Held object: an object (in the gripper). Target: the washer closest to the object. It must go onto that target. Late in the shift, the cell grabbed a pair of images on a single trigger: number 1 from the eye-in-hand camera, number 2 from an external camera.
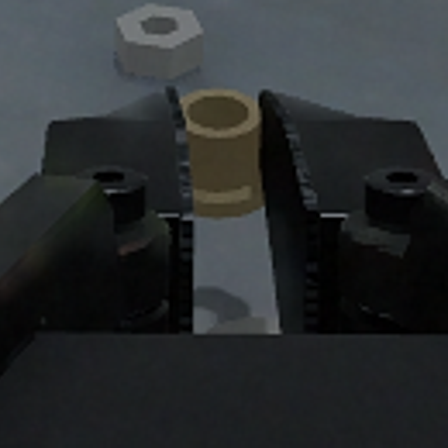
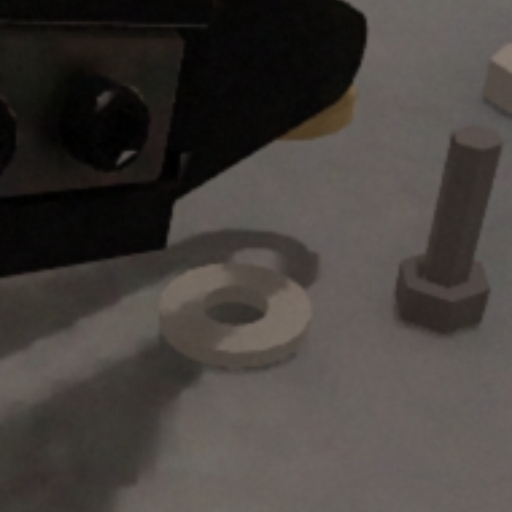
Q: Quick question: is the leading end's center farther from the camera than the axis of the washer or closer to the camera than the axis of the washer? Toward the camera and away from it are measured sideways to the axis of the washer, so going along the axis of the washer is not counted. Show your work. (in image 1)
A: Image 1: leading end at (216, 182), washer at (260, 363)
Image 2: leading end at (284, 107), washer at (235, 305)
Let g be the gap along the axis, d the offset away from image 1's camera, and s the offset to the right in image 1
s ≈ -5.7 mm
In image 1 it looks 18.9 mm out along the axis: 0.79 g + 0.62 d + 0.01 s = 18.9
In image 2 it looks 3.8 mm across the axis (right is positive): 0.74 d + 0.68 s = 3.8
Solving: g = 15.9 mm, d = 10.4 mm
So: farther
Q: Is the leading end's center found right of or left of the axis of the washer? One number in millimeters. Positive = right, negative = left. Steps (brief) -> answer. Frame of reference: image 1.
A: Leading end at (216, 182), washer at (260, 363)
Gap along the axis ≈ 15.9 mm
Pushed straight on, it lands at (212, 301)
Its miss has a component of 50.3 px left
Scale that way ≈ 8.88 px/mm
Offset = 50.3 / 8.88 = 5.7 mm
So: -5.7
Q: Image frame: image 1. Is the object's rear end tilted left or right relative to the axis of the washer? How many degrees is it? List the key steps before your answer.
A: Leading end at (216, 182)
10 mm back along its center line: (218, 104)
If it were straight, that would be at (219, 104)
The difference has a component of 1.0 px left
At about 9.0 px/mm, that's 1.0 / 9.0 = 0.1 mm
Its rear end leans asin(0.1 / 10) = 1° that way, so its leading end points right
So: left, 1 deg
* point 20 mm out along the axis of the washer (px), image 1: (267, 206)
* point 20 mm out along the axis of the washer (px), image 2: (246, 117)
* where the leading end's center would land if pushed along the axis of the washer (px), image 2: (272, 248)
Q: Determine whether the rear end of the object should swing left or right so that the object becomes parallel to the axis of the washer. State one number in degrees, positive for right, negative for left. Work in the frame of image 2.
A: 1
